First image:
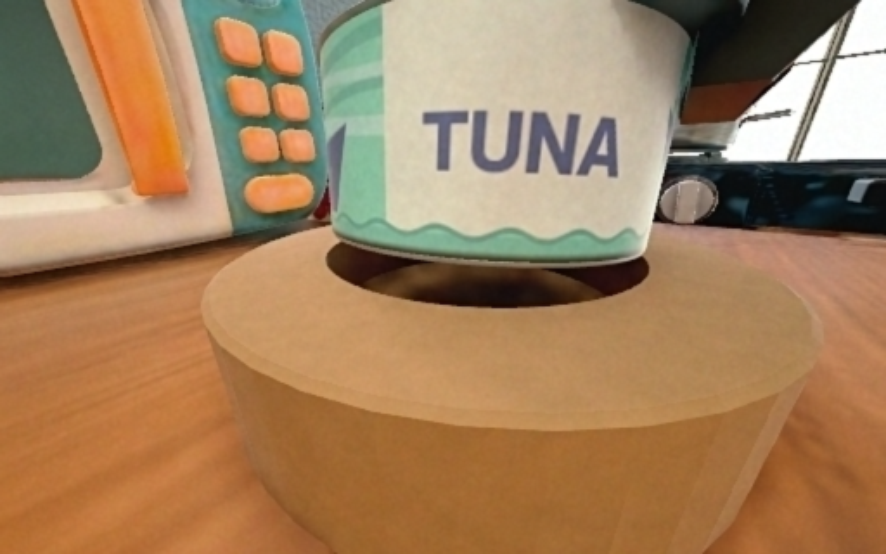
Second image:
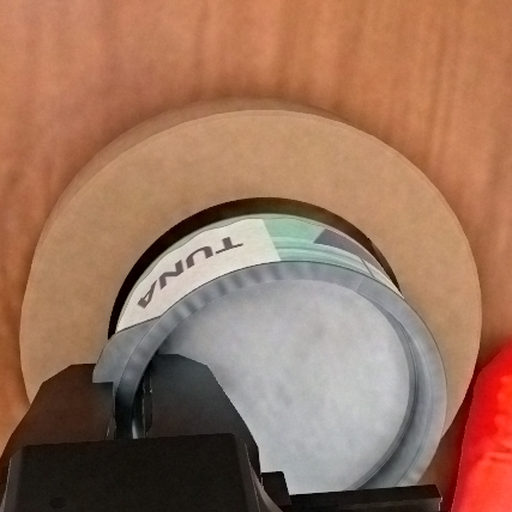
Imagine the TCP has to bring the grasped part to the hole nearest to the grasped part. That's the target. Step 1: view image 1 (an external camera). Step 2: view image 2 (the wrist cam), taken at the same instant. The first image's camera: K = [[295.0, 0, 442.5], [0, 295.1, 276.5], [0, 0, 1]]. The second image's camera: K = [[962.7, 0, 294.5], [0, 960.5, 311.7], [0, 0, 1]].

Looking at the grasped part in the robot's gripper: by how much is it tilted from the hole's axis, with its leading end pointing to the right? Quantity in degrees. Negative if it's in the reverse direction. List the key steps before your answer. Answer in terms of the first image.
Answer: Leading end at (480, 234)
30 mm back along its center line: (489, 90)
If it were straight, that would be at (486, 87)
The difference has a component of 3.0 px to the right
At about 4.94 px/mm, that's 3.0 / 4.94 = 0.6 mm
Its back end leans asin(0.6 / 30) = 1° that way, so its leading end points to the left
Answer: -1
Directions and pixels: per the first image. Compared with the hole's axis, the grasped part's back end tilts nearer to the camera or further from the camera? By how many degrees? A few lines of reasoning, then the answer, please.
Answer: Leading end at (480, 234)
30 mm back along its center line: (489, 90)
If it were straight, that would be at (486, 87)
The difference has a component of 2.2 px further from the camera
At about 1.22 px/mm, that's 2.2 / 1.22 = 1.8 mm
Its back end leans asin(1.8 / 30) = 3° that way, so its leading end points nearer to the camera
Answer: further, 3°
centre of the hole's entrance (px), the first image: (478, 244)
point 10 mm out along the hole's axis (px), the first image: (480, 201)
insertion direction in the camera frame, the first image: [0.00, 0.94, 0.35]
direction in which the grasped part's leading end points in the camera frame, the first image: [-0.02, 0.96, 0.29]
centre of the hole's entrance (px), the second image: (260, 345)
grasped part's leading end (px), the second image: (260, 349)
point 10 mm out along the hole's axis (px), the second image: (267, 362)
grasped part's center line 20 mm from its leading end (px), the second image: (275, 390)
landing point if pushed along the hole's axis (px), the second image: (259, 345)
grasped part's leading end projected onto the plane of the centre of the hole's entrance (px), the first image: (480, 244)
